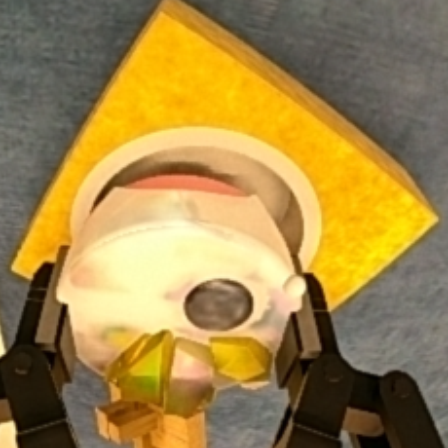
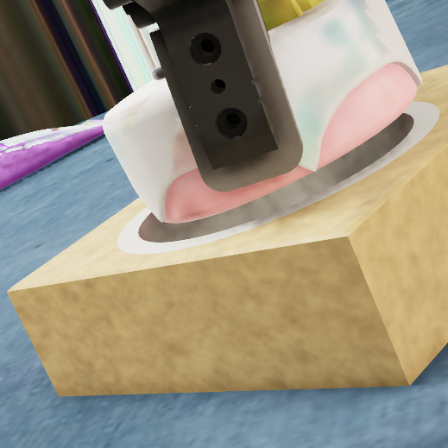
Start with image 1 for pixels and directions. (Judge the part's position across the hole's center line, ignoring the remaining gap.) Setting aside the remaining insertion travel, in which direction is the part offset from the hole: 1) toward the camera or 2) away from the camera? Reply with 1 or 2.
2
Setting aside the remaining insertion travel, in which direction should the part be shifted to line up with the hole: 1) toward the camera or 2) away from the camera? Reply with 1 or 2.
1
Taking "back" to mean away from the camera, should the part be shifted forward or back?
forward
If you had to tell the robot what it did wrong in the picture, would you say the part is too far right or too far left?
I'd say it's too far left.
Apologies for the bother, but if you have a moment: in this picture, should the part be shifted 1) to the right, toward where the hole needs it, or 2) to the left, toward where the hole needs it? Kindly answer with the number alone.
1
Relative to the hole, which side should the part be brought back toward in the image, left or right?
Right
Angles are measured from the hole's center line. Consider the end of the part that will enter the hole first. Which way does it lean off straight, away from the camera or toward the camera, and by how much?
Away from the camera, 4°
